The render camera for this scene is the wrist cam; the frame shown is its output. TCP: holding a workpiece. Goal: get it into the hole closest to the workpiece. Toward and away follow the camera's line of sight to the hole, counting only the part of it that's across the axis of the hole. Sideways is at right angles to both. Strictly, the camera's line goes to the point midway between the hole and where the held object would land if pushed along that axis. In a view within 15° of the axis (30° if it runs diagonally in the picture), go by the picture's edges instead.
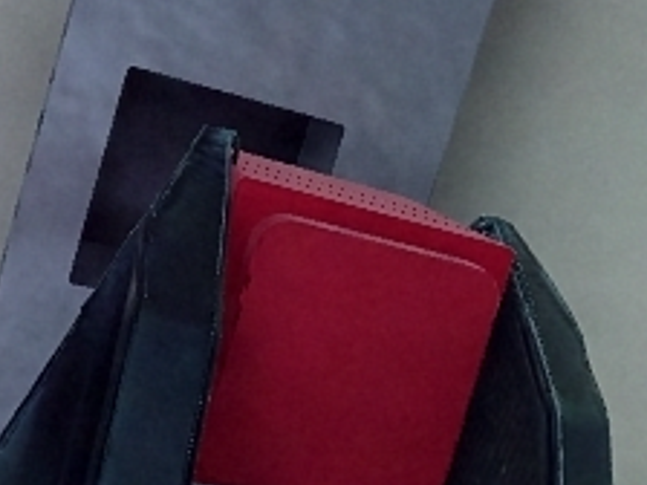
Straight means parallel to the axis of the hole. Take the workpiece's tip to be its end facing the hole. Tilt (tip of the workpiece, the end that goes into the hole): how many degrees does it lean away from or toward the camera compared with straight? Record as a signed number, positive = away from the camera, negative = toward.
5°

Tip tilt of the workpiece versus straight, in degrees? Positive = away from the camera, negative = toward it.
+5°

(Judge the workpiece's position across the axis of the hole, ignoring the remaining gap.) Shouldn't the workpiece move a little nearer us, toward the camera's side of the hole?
Yes

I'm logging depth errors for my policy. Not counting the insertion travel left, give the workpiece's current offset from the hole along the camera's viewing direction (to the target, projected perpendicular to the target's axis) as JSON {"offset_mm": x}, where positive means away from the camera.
{"offset_mm": 10.7}

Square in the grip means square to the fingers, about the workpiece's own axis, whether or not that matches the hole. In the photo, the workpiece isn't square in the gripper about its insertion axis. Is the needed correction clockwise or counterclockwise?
Clockwise

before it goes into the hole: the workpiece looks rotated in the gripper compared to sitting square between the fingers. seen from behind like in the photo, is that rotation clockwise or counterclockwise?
counterclockwise

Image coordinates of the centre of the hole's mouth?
[210, 202]

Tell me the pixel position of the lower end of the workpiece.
[276, 276]

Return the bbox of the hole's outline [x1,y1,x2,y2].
[67, 64, 346, 326]

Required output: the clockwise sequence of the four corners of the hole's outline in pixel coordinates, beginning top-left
[128, 64], [346, 125], [284, 326], [67, 283]

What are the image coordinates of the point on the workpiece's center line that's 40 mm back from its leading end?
[347, 364]

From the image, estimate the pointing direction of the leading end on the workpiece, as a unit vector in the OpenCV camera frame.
[-0.30, -0.12, 0.95]

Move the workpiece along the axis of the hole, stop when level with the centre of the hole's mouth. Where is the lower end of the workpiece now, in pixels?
[263, 251]
